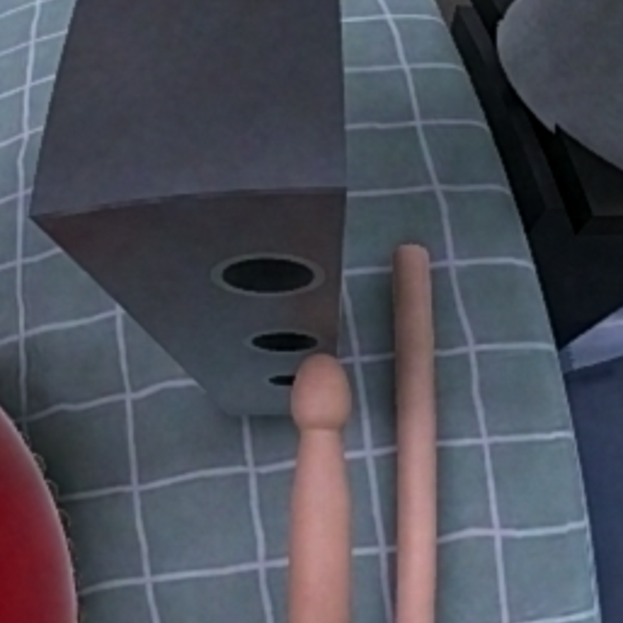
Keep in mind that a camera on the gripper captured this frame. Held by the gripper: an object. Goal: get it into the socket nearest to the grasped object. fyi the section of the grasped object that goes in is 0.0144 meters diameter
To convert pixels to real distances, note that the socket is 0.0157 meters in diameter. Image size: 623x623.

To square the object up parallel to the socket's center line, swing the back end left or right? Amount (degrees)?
0°

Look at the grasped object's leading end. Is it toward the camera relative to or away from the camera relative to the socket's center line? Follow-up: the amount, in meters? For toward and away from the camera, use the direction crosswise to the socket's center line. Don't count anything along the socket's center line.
Away, 0.0018 m

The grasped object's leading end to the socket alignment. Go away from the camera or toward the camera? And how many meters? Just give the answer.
Toward, 0.0018 m

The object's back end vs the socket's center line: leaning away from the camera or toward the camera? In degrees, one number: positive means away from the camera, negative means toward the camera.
2
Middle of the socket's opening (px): (284, 342)
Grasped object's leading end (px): (321, 354)
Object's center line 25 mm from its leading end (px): (321, 458)
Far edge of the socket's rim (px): (285, 351)
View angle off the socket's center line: 73°
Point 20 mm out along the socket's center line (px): (284, 425)
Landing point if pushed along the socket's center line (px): (321, 344)
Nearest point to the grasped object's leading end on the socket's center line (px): (284, 352)
